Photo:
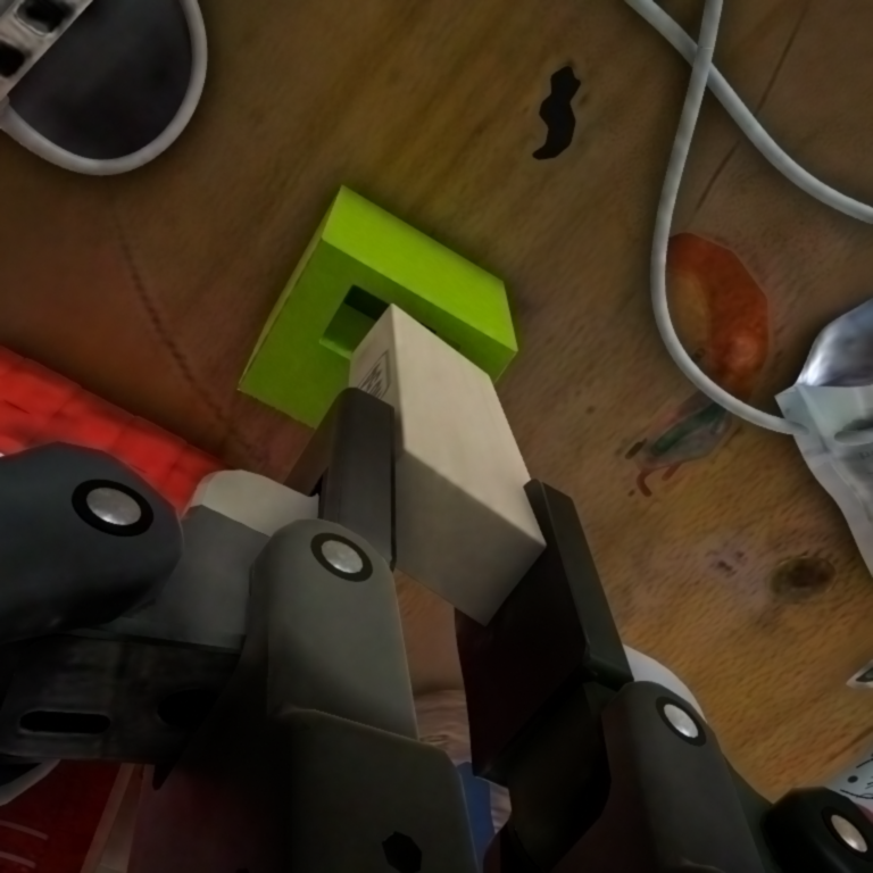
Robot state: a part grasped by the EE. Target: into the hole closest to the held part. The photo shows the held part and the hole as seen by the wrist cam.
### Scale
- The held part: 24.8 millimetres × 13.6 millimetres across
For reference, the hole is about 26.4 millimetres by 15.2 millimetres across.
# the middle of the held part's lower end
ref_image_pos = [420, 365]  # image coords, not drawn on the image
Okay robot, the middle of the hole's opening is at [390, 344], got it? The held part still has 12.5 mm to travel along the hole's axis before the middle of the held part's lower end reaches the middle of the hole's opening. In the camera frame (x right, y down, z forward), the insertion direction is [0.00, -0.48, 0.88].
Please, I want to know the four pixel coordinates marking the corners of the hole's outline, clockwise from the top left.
[352, 283], [461, 345], [424, 400], [318, 342]

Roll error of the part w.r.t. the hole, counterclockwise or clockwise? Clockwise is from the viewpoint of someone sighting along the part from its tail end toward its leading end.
Clockwise

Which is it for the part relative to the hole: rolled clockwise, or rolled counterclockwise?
Clockwise

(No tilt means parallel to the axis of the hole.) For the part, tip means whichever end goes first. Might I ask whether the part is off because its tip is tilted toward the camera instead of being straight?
No

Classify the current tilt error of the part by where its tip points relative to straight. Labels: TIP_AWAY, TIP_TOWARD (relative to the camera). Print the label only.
TIP_AWAY

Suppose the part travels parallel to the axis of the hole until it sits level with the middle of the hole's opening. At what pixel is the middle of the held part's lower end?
[421, 341]

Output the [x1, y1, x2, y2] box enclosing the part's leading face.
[349, 301, 489, 426]

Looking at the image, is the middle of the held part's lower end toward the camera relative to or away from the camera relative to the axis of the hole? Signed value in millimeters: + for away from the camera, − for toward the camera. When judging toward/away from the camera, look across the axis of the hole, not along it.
-1.1

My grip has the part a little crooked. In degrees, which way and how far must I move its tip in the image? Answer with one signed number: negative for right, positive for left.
-3°

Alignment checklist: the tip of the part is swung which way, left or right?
left

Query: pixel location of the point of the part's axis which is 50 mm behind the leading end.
[437, 465]

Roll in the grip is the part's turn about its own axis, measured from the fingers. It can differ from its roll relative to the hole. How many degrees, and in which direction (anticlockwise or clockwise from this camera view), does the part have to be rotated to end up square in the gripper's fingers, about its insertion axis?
7°, anticlockwise

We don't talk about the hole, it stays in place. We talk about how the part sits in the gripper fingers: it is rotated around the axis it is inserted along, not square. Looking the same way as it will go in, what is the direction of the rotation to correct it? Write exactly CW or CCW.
CCW
